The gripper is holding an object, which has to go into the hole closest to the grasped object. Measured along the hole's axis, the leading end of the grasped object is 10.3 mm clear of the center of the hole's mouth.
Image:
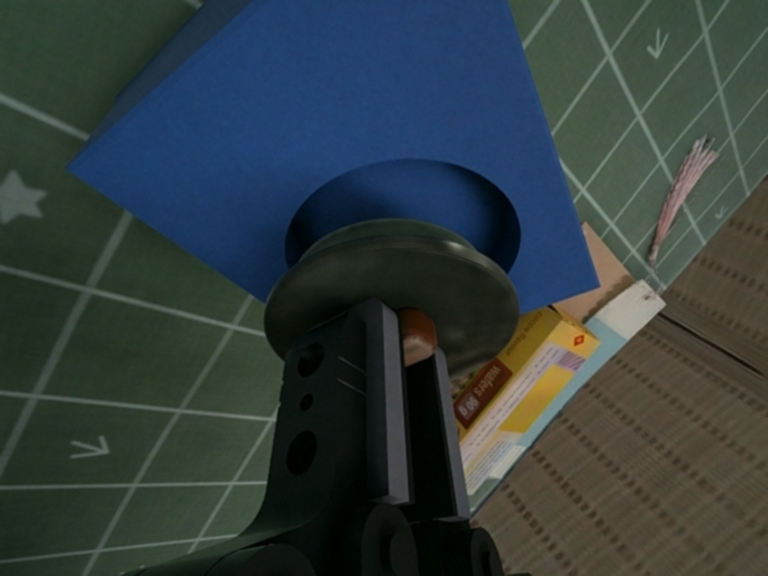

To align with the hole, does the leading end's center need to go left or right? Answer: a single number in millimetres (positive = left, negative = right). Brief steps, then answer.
Leading end at (389, 290), hole at (402, 260)
Gap along the axis ≈ 10.3 mm
Pushed straight in, it lands at (387, 261)
Its miss has a component of 15.2 px left
Scale that way ≈ 3.65 px/mm
Offset = 15.2 / 3.65 = 4.2 mm
So: -4.2
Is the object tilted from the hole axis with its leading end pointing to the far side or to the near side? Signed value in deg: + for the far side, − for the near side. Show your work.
Leading end at (389, 290)
10 mm back along its center line: (391, 322)
If it were straight, that would be at (391, 322)
The difference has a component of 0.2 px to the near side
At about 2.34 px/mm, that's 0.2 / 2.34 = 0.1 mm
Its tail end leans asin(0.1 / 10) = 1° that way, so its leading end points to the far side
So: 1
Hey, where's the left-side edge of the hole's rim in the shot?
(288, 269)
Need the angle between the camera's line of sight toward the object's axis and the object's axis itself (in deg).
51
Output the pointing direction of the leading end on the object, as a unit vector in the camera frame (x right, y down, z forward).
[-0.04, -0.77, 0.64]
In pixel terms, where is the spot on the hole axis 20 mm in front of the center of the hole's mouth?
(408, 320)
